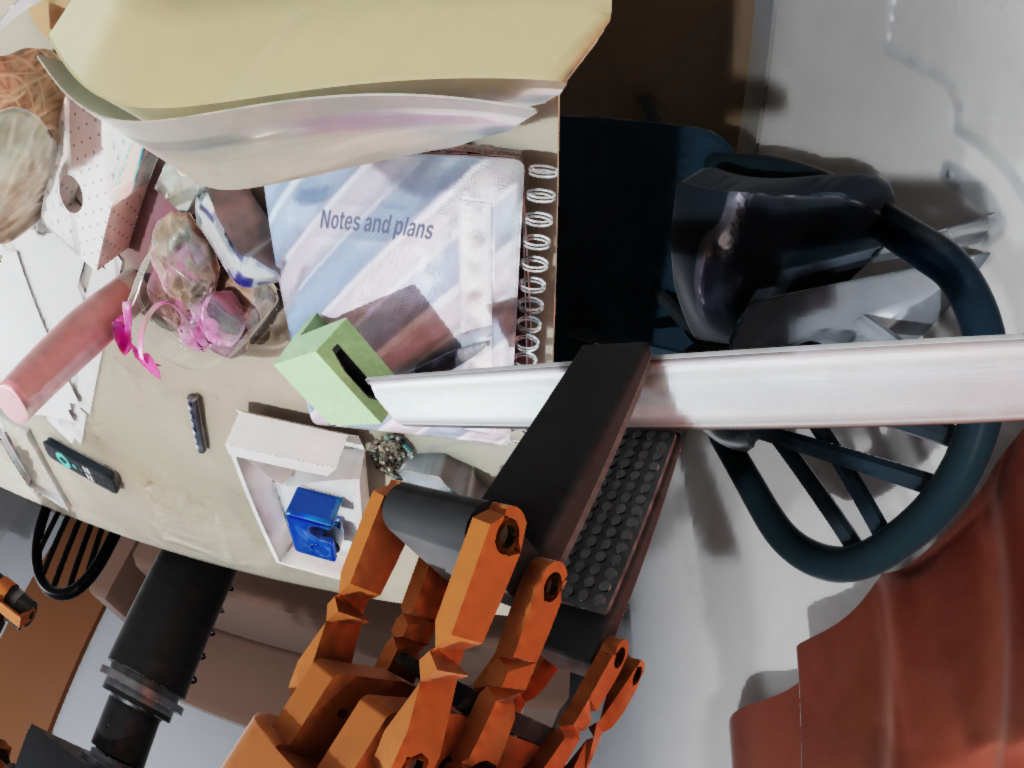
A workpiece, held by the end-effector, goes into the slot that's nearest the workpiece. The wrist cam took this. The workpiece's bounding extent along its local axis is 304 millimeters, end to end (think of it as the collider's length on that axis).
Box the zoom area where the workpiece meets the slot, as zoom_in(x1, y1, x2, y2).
zoom_in(260, 210, 630, 580)
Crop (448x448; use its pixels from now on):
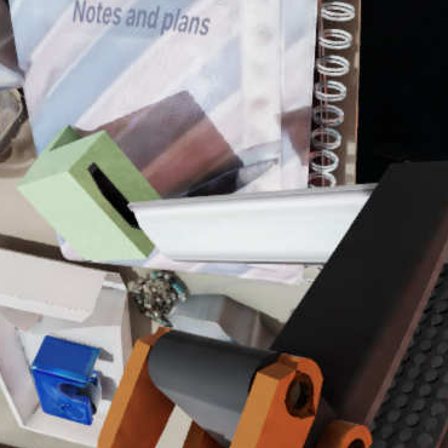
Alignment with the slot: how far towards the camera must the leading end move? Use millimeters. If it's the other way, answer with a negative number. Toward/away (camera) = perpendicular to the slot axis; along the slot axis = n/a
-5.9
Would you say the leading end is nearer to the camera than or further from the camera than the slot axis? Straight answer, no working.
Nearer
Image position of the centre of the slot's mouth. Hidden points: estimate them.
(119, 202)
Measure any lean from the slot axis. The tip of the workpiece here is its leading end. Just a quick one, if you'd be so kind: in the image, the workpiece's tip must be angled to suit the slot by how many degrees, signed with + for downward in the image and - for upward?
+2.6°
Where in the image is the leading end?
(151, 235)
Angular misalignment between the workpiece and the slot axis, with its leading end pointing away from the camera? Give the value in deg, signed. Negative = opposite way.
-5.4
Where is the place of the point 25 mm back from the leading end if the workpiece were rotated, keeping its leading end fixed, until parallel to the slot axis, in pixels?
(191, 231)
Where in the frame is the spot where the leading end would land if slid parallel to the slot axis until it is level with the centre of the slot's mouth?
(111, 238)
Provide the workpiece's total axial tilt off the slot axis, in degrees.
6.0
